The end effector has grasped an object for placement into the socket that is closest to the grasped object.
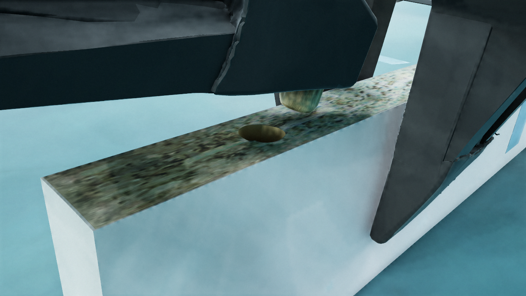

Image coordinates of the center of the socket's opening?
[262, 133]

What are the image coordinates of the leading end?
[295, 107]

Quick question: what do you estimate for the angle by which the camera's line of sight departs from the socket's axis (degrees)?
66

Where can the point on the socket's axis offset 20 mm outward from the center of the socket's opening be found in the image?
[270, 17]

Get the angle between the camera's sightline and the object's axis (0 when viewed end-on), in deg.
77

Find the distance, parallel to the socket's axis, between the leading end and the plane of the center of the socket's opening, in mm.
2.9 mm

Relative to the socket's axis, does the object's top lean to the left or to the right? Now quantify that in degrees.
13 degrees right

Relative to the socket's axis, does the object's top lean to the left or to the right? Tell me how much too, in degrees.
13 degrees right

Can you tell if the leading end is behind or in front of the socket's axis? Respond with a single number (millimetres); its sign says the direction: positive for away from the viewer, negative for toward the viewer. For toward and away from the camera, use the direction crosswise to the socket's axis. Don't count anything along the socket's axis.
6.3

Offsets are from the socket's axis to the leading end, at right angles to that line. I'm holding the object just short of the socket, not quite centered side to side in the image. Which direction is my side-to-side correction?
Leftward.

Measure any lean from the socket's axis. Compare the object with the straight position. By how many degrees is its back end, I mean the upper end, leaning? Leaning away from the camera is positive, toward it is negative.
+7°

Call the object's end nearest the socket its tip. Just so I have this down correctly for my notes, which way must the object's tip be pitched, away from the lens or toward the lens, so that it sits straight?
Away

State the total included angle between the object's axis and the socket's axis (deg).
14
